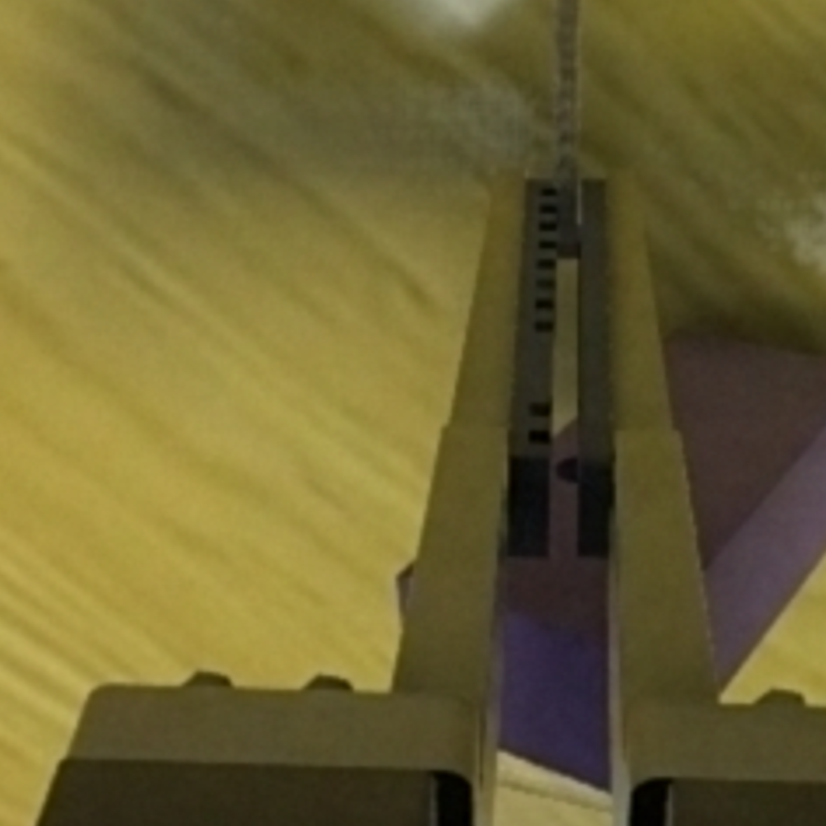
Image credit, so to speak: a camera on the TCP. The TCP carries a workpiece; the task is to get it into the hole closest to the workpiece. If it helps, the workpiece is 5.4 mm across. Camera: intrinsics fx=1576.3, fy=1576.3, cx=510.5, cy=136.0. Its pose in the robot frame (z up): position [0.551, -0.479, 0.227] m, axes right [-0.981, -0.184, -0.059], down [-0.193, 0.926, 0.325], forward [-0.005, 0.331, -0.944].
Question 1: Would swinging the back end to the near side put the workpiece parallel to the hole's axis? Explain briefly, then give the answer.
If it were straight, the workpiece would be seen about 67° from end-on
It's seen about 60° from end-on
Its back end leans 67 - 60 = 7° to the near side, so its leading end points to the far side
Answer: No

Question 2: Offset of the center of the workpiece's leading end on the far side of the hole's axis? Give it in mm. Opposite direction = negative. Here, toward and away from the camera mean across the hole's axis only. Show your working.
Leading end at (564, 252), hole at (579, 469)
Gap along the axis ≈ 28.0 mm
Pushed straight in, it lands at (577, 454)
Its miss has a component of 14.5 px to the far side
Scale that way ≈ 4.09 px/mm
Offset = 14.5 / 4.09 = 3.5 mm
Answer: +3.5

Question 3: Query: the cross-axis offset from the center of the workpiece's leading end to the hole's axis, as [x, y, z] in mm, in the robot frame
[-0.3, -0.1, 3.5]

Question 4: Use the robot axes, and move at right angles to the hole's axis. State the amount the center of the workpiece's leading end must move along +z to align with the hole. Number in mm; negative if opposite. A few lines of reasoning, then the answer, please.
Move right ≈ 0.1 mm, along [-0.97, -0.25, -0.05]
Move to the far side ≈ -3.5 mm, along [0.05, 0.01, -1.00]
z: 0.1 × -0.05 + -3.5 × -1.0 = 3.5 mm
Answer: +3.5

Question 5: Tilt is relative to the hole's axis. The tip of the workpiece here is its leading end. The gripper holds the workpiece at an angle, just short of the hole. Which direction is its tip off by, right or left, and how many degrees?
Left, 4 degrees

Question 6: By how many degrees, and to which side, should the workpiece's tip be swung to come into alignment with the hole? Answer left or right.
4 degrees, right

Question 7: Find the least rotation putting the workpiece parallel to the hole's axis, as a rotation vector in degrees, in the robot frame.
[6, 2, 4]

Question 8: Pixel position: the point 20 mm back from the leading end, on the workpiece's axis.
(565, 103)

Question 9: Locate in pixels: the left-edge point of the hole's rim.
(553, 470)

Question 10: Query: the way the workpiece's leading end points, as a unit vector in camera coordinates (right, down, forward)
[0.01, 0.90, 0.43]
